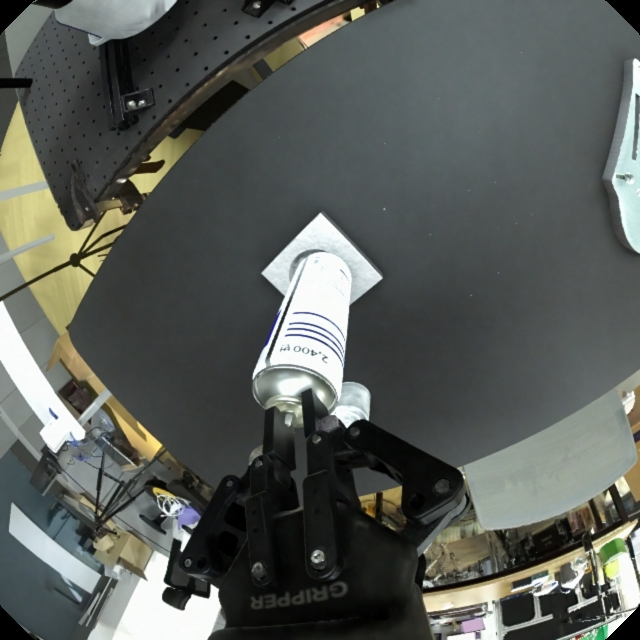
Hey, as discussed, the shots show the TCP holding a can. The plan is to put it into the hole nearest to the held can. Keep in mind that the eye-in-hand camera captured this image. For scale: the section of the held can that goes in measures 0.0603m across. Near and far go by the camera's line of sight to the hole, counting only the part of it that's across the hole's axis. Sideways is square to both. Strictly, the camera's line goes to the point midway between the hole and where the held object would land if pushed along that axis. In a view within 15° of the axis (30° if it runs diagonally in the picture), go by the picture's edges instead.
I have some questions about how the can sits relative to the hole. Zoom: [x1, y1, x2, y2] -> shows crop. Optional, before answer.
[220, 190, 510, 480]
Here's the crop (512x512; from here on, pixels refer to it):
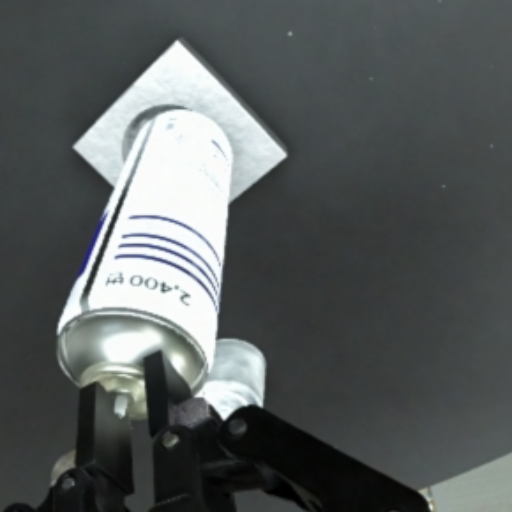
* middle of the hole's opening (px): [169, 152]
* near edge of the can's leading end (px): [204, 114]
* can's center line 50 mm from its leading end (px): [172, 195]
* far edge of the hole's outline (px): [149, 192]
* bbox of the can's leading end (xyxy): [137, 109, 230, 191]
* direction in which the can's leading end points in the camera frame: [0.13, -0.59, 0.80]
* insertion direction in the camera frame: [0.17, -0.46, 0.87]

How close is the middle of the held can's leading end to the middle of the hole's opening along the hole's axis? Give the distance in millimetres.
Hard to tell from this far: roughly 0 to 29 mm. A closer look would settle it.
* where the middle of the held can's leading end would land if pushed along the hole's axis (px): [186, 146]

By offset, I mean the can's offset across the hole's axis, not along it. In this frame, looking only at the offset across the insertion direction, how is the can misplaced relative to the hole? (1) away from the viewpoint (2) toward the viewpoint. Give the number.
2

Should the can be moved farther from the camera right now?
Yes

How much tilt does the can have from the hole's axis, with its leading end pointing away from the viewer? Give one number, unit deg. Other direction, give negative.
-7

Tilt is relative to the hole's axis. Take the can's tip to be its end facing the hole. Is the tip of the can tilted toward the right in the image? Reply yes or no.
no

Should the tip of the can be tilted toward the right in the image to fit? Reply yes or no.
yes
